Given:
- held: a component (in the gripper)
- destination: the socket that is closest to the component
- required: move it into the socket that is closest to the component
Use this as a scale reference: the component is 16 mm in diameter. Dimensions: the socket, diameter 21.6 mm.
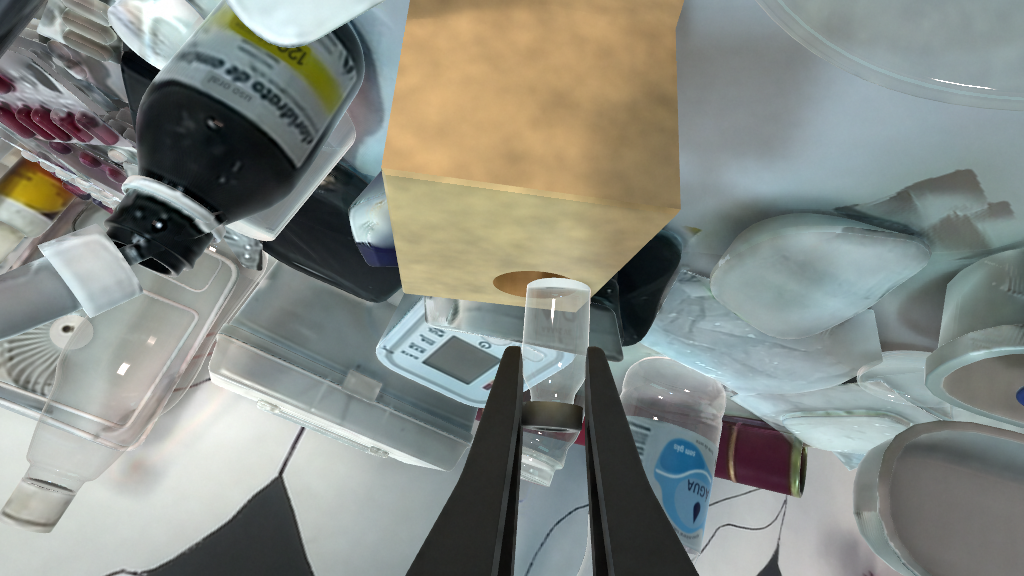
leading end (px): [558, 289]
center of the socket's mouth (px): [535, 285]
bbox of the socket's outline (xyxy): [492, 271, 578, 298]
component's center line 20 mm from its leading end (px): [554, 367]
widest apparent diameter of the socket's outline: 85 px
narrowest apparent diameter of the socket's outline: 27 px
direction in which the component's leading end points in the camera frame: [0.08, -0.94, 0.34]

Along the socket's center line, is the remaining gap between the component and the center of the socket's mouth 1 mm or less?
yes
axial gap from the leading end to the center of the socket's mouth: 1 mm
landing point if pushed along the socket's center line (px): [558, 287]
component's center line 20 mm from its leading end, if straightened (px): [554, 368]

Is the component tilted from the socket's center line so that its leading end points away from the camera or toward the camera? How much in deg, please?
2 degrees away

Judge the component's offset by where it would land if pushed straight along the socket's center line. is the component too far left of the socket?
no

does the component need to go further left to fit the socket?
yes
